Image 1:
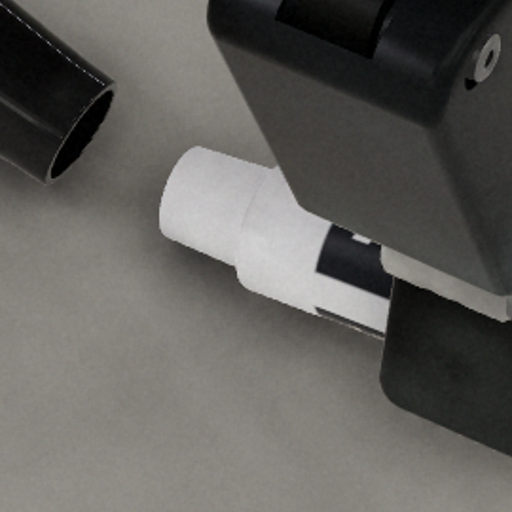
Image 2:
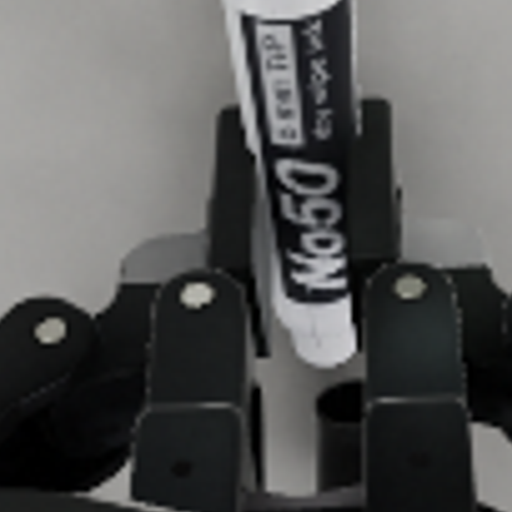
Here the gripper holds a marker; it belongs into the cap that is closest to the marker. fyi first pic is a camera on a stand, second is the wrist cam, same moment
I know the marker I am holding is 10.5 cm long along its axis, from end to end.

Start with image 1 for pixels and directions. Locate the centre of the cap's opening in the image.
x=81, y=134
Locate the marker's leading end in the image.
x=184, y=192
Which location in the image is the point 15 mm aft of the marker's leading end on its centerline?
x=289, y=231
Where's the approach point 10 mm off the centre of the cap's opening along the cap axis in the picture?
x=147, y=179
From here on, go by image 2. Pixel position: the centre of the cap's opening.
x=354, y=402
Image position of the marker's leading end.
x=326, y=340
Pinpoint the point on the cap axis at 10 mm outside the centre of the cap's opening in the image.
x=351, y=362
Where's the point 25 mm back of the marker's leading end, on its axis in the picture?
x=317, y=260
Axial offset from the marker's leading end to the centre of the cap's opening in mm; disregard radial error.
13.9 mm
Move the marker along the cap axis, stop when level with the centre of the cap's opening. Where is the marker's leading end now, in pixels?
x=332, y=395
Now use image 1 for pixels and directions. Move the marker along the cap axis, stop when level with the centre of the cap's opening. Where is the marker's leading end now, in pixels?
x=93, y=130
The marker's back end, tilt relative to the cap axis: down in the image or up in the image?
up
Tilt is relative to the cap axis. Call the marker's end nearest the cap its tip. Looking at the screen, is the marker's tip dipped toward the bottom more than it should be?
Yes
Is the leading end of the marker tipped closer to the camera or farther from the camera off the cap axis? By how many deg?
15 deg farther
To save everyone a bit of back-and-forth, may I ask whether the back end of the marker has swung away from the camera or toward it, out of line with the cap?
Toward
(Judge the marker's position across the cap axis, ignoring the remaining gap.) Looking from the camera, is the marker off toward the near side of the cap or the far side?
Far side
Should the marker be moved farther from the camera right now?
No
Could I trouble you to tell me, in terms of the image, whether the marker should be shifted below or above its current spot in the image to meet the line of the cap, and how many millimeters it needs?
Below, 1.3 mm
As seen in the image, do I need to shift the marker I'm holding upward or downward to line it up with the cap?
downward
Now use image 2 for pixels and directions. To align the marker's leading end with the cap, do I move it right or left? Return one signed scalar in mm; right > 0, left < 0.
+4.2
